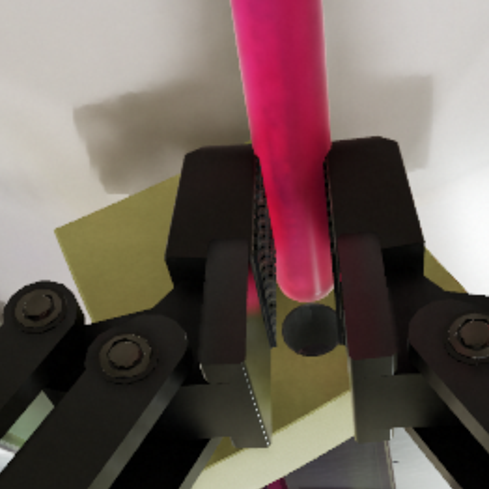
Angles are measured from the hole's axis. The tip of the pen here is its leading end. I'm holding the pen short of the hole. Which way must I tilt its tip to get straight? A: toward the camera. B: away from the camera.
B
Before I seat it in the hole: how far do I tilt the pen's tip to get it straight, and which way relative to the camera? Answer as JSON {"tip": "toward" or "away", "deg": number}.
{"tip": "away", "deg": 5}
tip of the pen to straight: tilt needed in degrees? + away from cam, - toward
+5°
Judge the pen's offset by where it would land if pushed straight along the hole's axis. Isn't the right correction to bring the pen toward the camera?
No
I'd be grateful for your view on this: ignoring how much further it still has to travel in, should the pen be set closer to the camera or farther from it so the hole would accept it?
farther
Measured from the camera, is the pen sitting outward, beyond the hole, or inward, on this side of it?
Inward
